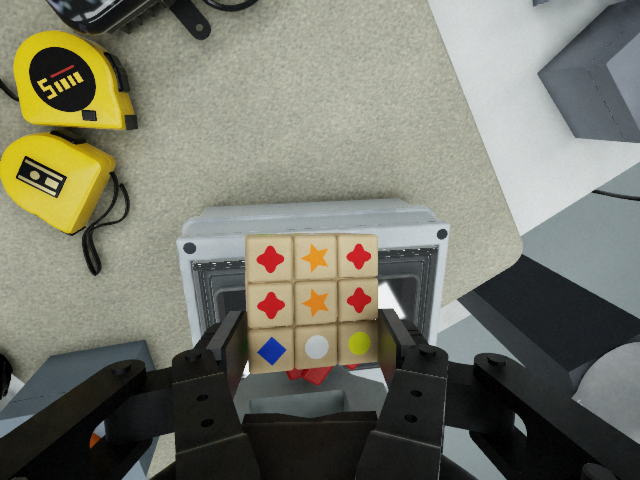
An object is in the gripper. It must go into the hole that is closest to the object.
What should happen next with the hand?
Tilt the object's rear end 18 deg closer to the camera, pivoting on its leading end. Turn it 5 deg clockwise, as seen from its rear end. Move the object 2.6 mm left and 6.4 mm closer to the camera. Then slide it straight in.
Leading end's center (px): [305, 347]
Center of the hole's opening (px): [302, 435]
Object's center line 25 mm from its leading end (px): [304, 294]
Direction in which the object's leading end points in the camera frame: [0.01, 1.00, 0.04]
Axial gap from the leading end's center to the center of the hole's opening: 47.9 mm
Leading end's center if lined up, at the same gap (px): [299, 356]
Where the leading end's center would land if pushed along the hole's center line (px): [306, 424]
